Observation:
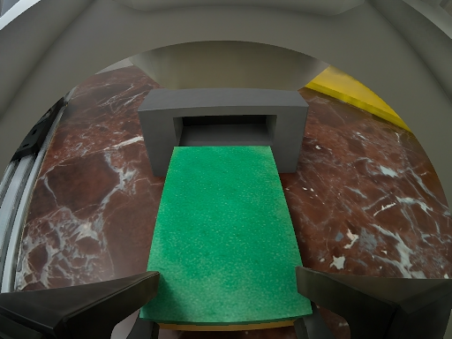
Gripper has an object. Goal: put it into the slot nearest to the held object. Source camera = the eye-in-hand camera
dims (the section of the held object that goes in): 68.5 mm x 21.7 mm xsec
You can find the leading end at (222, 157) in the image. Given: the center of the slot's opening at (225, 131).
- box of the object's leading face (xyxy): [174, 145, 270, 169]
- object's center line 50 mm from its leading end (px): (223, 210)
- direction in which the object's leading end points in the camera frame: [-0.03, -0.64, 0.77]
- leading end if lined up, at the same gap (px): (225, 137)
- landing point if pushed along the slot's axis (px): (222, 151)
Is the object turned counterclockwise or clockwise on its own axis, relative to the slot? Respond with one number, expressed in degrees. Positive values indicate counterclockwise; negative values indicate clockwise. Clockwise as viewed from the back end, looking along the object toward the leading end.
-1.4
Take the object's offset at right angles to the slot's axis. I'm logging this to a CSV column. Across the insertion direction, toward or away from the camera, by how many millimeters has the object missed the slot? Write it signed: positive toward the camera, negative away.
-17.2
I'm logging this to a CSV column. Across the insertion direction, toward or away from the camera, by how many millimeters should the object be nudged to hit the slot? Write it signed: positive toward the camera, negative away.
17.2
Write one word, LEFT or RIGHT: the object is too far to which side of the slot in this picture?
LEFT
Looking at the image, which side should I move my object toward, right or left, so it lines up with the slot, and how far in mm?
Right, 3.0 mm
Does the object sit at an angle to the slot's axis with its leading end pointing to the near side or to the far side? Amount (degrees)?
far side, 0.2°
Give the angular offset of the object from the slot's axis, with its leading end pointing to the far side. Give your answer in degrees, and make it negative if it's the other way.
+0.2
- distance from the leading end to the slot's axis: 17.5 mm
